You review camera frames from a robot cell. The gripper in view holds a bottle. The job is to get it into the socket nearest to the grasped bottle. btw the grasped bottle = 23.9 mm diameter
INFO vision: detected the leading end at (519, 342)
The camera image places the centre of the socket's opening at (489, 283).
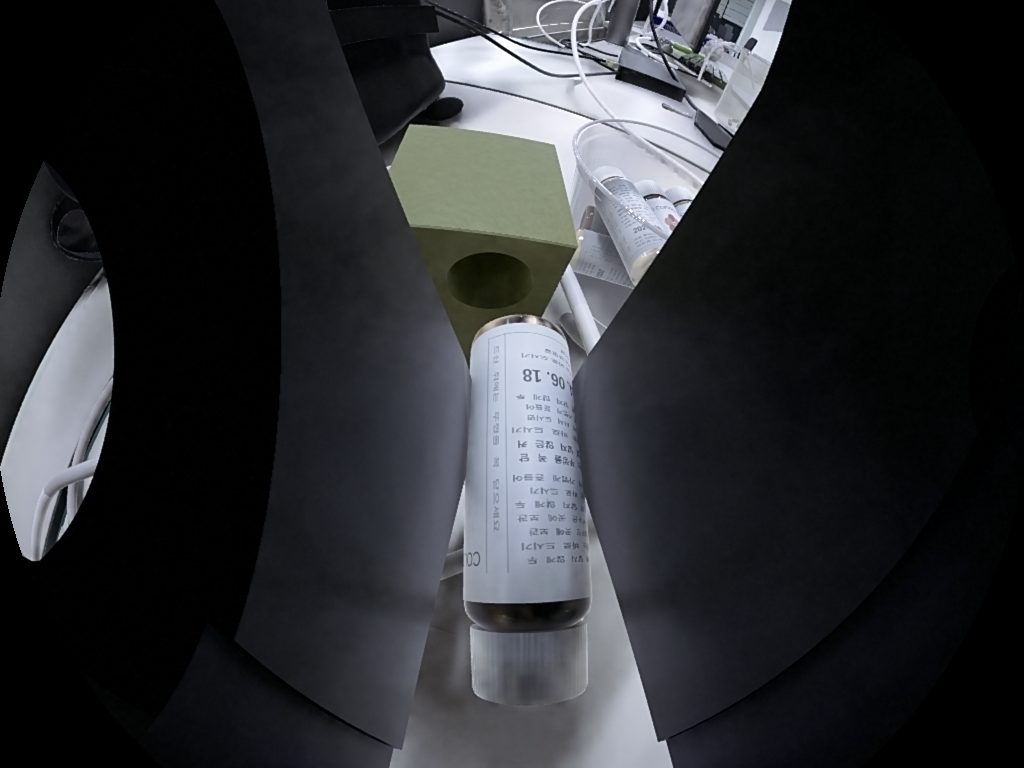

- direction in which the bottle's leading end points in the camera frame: [-0.02, -0.85, 0.52]

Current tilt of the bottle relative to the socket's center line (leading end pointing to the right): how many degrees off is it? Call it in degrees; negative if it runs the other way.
0
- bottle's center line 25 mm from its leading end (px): (522, 435)
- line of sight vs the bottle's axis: 52°

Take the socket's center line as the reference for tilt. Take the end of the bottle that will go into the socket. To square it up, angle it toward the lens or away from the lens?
Toward the lens

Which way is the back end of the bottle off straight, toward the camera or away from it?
Toward the camera, by 7°.
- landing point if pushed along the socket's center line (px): (516, 282)
